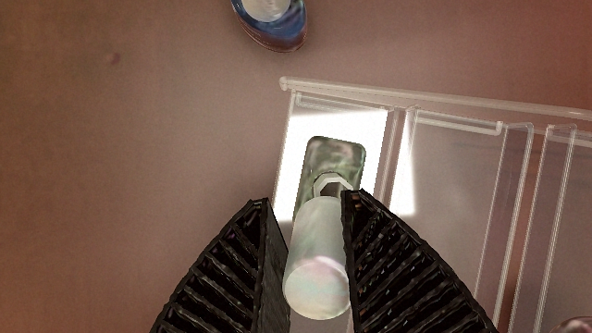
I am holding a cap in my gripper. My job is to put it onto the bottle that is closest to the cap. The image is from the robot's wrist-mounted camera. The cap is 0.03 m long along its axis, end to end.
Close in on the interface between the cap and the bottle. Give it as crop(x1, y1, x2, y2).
crop(240, 150, 400, 310)
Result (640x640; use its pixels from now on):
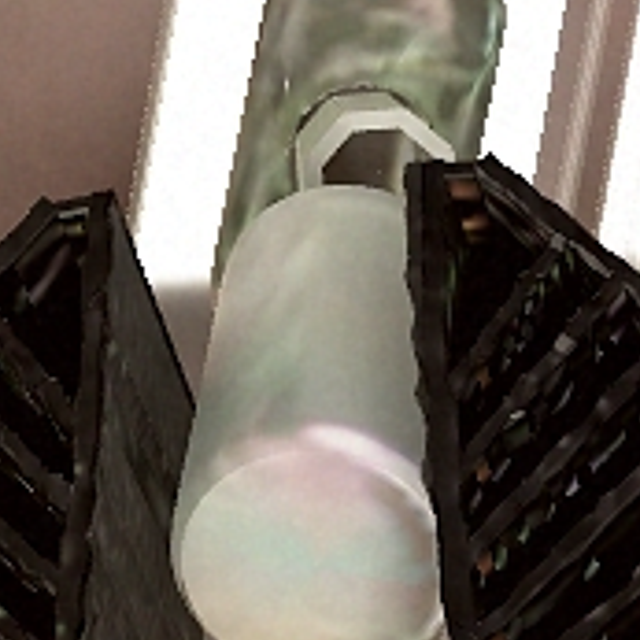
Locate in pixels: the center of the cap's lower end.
(347, 299)
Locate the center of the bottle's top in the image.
(380, 185)
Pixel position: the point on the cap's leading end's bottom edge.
(350, 409)
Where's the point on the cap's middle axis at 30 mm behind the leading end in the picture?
(315, 567)
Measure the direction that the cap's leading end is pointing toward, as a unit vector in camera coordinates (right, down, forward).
[0.10, -0.39, 0.91]
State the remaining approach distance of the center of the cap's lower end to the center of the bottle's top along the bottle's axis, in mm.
Unclear from nearly end-on: about 26 to 46 mm. A side view would settle it.
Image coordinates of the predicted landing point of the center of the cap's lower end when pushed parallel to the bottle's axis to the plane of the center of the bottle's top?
(329, 247)
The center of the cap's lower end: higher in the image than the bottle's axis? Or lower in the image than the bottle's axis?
lower
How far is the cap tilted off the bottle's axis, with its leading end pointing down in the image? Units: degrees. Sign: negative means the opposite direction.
-21
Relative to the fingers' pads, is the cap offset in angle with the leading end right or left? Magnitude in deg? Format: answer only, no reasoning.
0°
